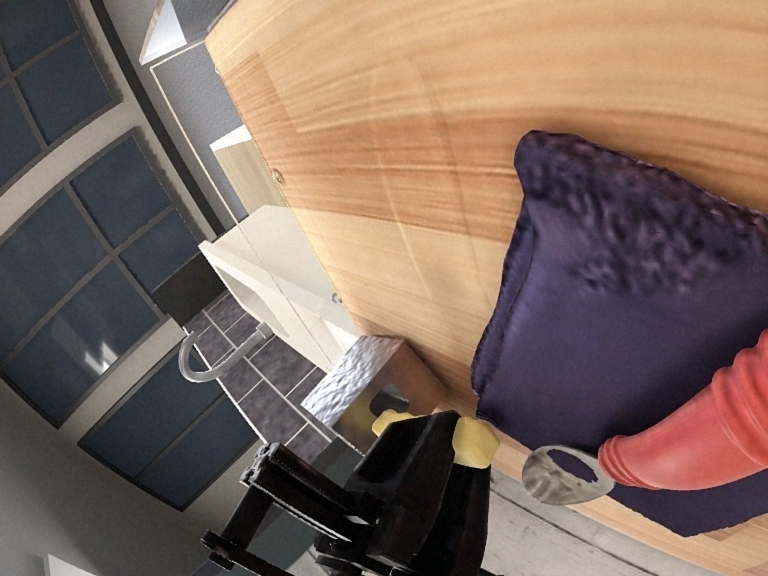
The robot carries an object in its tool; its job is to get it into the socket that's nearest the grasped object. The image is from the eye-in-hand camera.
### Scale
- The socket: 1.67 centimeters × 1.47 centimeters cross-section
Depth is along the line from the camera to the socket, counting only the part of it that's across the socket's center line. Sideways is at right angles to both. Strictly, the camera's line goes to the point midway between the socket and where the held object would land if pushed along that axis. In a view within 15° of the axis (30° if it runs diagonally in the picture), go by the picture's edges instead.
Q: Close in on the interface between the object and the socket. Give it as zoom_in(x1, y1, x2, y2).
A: zoom_in(290, 360, 480, 550)
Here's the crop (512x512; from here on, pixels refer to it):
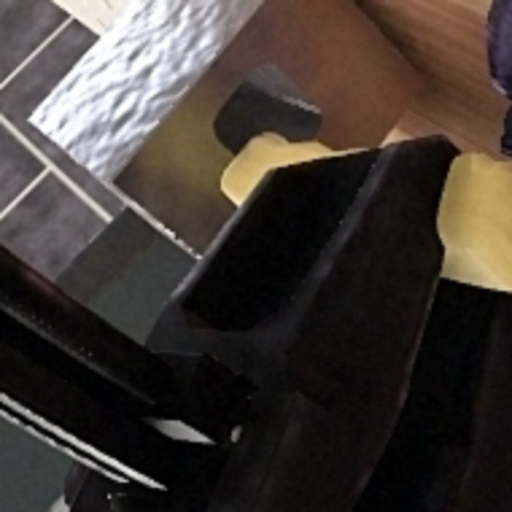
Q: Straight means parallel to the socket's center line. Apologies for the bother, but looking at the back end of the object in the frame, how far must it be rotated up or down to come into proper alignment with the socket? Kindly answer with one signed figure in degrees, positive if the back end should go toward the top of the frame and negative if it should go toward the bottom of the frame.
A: -9°
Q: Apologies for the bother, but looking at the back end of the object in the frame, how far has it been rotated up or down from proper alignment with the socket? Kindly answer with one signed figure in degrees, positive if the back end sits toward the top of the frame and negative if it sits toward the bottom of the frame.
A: +9°
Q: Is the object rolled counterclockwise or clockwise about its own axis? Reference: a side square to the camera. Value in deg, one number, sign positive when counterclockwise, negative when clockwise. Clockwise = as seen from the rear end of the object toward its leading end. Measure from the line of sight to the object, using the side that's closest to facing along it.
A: -28
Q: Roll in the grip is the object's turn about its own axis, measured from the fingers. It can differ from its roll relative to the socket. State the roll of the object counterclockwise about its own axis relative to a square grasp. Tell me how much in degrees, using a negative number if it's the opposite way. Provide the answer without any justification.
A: -4
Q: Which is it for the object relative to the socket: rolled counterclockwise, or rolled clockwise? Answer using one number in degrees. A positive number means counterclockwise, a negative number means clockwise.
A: -2
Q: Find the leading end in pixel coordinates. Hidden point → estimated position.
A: [259, 182]
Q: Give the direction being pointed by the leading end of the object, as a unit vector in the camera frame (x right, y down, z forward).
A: [-0.54, 0.20, 0.82]
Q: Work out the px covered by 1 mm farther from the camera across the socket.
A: 5.4
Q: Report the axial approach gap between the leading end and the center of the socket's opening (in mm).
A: 3
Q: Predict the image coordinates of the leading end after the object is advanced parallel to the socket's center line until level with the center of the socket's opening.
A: [249, 176]
